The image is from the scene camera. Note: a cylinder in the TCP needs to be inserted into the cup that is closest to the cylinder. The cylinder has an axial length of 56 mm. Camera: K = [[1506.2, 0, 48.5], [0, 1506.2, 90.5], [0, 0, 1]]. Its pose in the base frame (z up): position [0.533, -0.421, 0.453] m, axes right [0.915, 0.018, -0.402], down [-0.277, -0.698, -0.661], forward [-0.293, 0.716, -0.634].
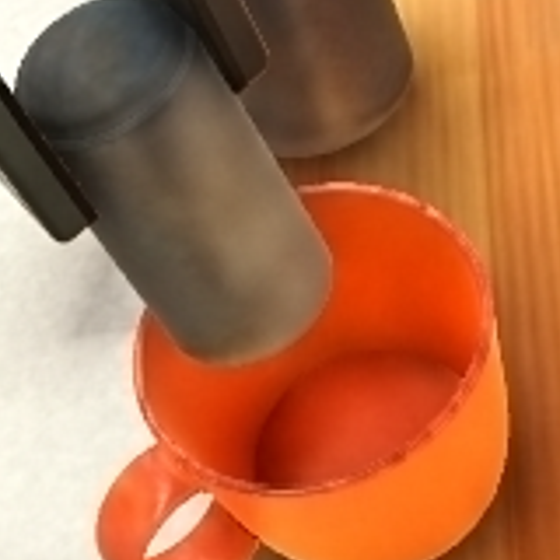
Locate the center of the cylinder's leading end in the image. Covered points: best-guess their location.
[248, 291]
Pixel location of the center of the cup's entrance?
[303, 326]
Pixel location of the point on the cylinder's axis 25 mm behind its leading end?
[182, 192]
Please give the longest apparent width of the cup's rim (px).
348
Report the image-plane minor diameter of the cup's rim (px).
279
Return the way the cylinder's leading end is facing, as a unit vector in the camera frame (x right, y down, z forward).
[0.46, 0.66, 0.60]
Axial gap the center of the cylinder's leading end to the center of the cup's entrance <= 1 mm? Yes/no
No
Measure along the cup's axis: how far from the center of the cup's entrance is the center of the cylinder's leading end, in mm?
9.3 mm
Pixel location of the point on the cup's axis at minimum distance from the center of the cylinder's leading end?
[285, 292]
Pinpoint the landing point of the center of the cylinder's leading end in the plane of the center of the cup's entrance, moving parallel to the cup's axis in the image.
[267, 325]
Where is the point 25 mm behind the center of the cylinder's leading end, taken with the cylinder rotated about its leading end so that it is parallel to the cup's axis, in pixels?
[193, 192]
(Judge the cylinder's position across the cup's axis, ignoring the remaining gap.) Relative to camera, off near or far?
Far
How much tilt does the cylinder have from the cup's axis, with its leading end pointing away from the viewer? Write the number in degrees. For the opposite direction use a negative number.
-2
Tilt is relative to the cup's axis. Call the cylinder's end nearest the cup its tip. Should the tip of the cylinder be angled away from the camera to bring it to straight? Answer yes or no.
yes
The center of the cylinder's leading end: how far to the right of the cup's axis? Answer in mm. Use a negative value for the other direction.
-4.9
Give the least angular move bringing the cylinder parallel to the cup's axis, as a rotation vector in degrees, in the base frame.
[1, 4, 0]
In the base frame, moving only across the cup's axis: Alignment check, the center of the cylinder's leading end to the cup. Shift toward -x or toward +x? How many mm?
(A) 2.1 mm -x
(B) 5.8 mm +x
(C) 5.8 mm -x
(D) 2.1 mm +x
B
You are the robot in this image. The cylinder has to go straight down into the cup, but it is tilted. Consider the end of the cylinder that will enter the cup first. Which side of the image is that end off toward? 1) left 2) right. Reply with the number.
2
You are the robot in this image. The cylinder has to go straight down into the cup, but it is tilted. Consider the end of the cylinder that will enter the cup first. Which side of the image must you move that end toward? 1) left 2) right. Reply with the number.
1
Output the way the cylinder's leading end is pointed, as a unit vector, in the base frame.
[0.07, -0.02, -1.00]
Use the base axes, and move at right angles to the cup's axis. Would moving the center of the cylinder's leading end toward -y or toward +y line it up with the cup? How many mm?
1.9 mm -y
